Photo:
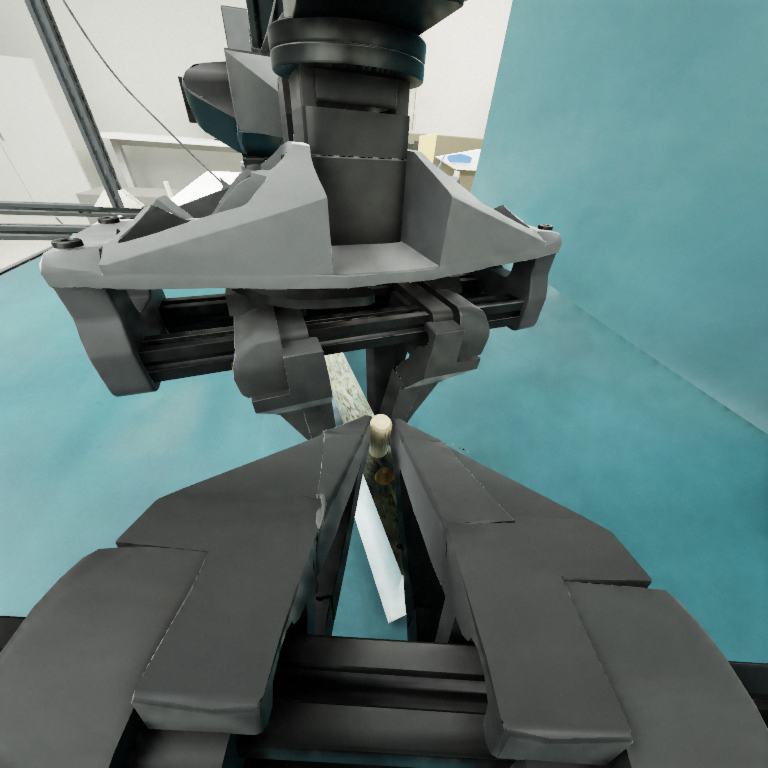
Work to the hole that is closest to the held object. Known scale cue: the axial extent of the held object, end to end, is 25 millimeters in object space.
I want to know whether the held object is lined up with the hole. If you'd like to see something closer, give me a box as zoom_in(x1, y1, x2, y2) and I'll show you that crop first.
zoom_in(330, 390, 480, 540)
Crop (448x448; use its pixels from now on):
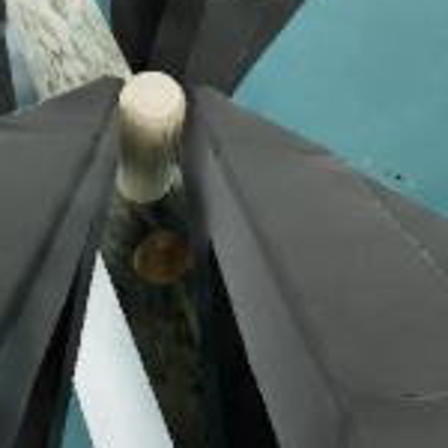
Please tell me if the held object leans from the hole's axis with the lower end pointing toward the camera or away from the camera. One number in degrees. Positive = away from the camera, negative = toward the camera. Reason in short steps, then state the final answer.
If it were straight, the held object would be seen about 38° from end-on
It's seen about 25° from end-on
Its top leans 38 - 25 = 13° toward the camera, so its lower end points away from the camera
=> 13
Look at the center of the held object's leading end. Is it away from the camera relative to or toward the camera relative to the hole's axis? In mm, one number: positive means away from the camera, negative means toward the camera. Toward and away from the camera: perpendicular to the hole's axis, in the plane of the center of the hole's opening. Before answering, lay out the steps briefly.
Lower end at (142, 181), hole at (163, 256)
Gap along the axis ≈ 3.2 mm
Pushed straight in, it lands at (141, 196)
Its miss has a component of 57.9 px away from the camera
Scale that way ≈ 6.1 px/mm
Offset = 57.9 / 6.1 = 9.5 mm
=> 9.5
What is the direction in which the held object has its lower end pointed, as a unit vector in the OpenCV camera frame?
[-0.07, 0.60, 0.80]
